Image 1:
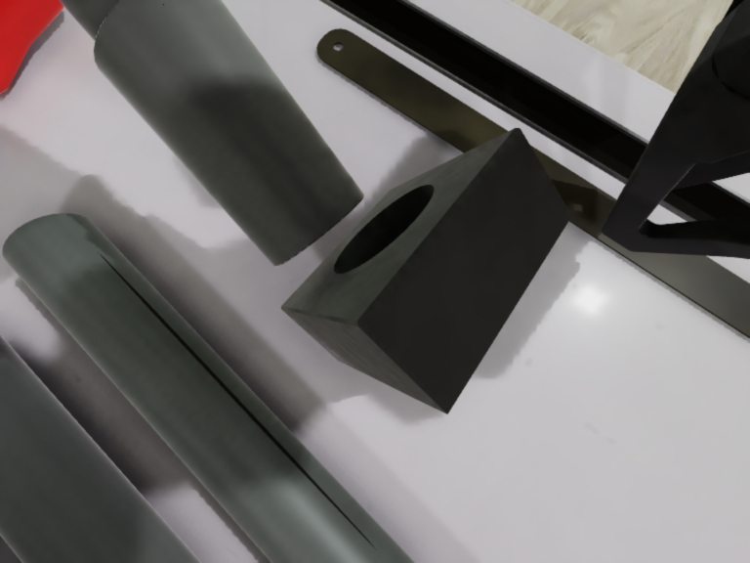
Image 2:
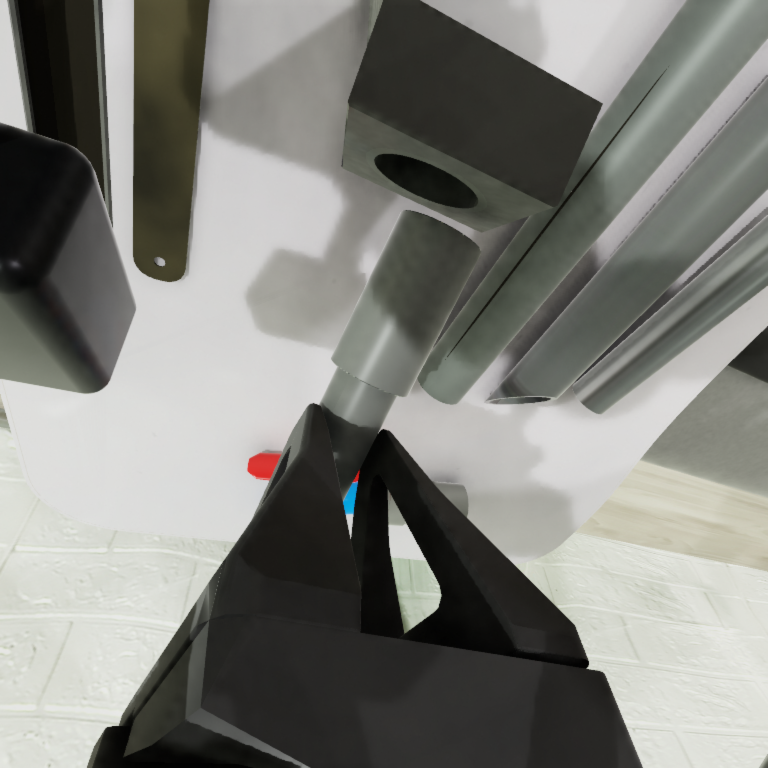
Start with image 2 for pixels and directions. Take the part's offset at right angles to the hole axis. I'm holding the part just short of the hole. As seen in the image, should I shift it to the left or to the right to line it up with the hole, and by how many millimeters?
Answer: To the left, 9.2 mm

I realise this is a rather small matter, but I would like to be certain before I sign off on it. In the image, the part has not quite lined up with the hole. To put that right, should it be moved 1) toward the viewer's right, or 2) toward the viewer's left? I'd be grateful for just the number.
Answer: 2

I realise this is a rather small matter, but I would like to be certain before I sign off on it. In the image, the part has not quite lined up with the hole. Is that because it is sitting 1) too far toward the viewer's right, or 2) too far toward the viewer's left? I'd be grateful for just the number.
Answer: 1

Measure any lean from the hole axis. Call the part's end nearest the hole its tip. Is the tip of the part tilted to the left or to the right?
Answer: The tip is tilted to the right.

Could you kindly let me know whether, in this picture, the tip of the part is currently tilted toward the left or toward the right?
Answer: The tip is tilted toward the right.

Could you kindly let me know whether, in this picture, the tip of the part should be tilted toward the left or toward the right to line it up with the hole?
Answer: The tip should be tilted toward the left.

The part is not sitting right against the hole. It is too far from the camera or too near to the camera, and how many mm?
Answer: Too far from the camera, by 6.4 mm.
